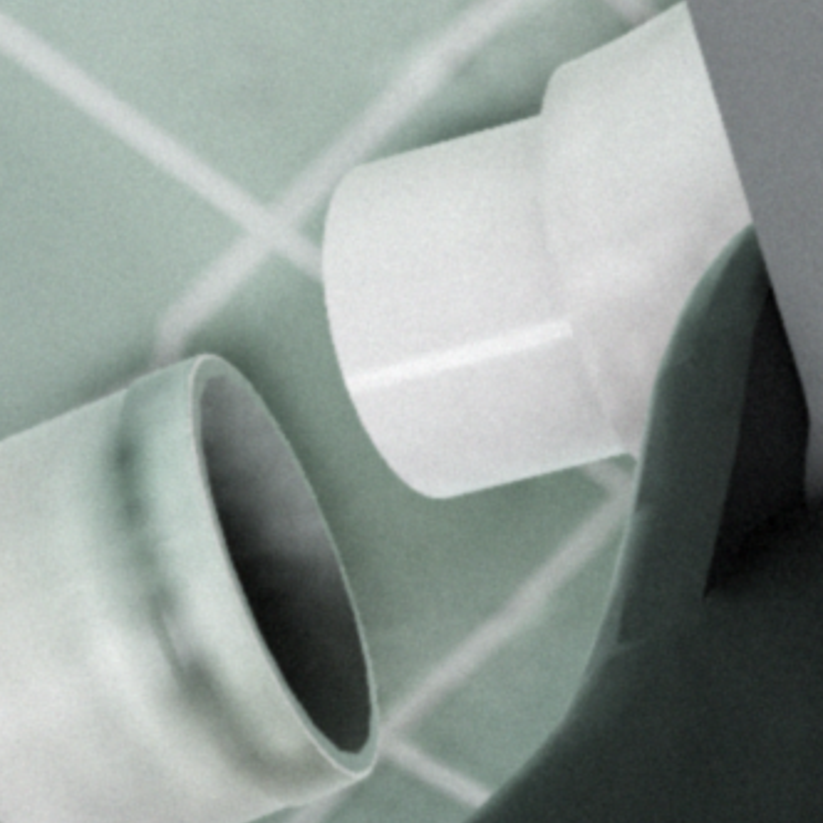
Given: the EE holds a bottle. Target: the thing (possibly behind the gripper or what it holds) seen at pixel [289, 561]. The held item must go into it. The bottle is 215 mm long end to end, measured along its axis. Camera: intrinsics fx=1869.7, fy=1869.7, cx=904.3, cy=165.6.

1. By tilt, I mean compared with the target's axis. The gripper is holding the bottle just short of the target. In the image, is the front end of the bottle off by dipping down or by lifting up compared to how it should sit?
up

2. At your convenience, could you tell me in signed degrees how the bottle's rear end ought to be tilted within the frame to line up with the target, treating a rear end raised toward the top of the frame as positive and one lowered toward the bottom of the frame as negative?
+7°

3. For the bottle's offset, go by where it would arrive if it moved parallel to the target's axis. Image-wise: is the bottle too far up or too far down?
Too far up

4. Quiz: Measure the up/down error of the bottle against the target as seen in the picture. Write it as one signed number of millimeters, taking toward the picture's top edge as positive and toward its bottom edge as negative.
+14.5 mm

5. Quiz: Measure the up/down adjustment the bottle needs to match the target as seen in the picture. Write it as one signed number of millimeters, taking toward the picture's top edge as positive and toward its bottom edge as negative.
-14.5 mm

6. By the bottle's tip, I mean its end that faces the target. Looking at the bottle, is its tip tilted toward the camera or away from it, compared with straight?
away

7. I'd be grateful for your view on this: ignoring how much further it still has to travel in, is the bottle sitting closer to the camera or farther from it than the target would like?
farther
